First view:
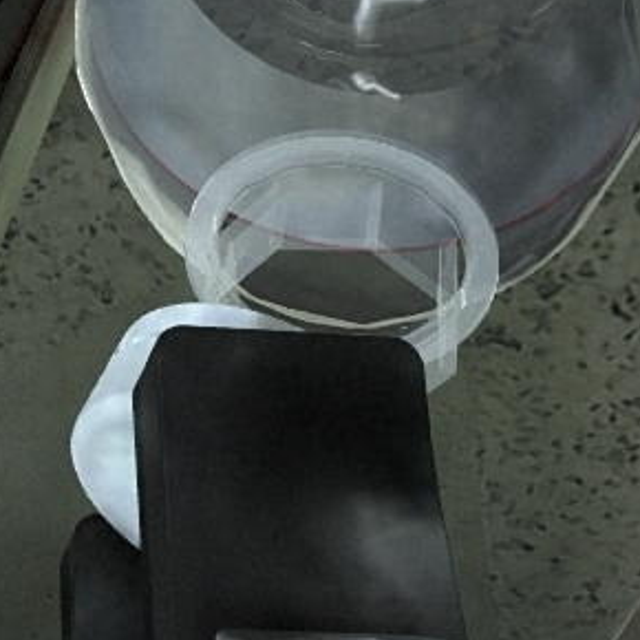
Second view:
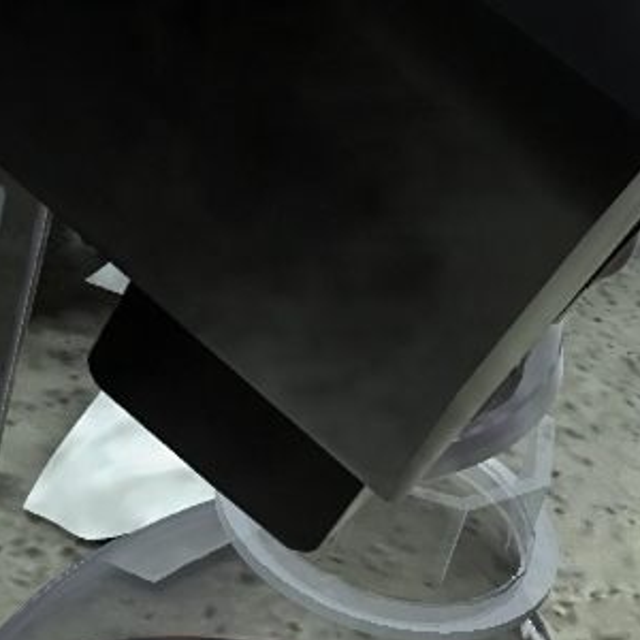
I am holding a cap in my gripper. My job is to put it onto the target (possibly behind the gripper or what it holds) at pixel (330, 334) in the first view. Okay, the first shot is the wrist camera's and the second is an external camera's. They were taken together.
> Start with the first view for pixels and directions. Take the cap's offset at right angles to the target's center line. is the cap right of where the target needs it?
no

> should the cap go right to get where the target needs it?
yes

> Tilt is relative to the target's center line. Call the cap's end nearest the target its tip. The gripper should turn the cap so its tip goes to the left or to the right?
So the tip goes to the left.

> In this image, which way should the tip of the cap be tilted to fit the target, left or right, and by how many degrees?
Left, 15 degrees

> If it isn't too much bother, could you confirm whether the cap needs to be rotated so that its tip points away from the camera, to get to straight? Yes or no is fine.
Yes

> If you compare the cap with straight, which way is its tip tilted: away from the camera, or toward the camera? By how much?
Toward the camera, 12 degrees

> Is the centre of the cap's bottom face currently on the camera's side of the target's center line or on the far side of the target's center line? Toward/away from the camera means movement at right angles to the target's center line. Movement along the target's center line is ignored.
far side

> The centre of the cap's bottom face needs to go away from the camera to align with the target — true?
no
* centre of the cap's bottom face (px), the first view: [269, 412]
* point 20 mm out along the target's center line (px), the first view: [308, 506]
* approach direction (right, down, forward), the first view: [0.15, -0.61, 0.78]
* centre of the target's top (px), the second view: [426, 415]
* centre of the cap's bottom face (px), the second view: [380, 365]
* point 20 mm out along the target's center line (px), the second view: [498, 208]
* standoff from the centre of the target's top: 5.9 mm
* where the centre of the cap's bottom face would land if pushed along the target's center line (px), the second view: [360, 425]
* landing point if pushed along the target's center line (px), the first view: [277, 365]

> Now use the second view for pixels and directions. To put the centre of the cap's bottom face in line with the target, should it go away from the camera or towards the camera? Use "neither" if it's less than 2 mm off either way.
away

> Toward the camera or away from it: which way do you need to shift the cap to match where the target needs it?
Away
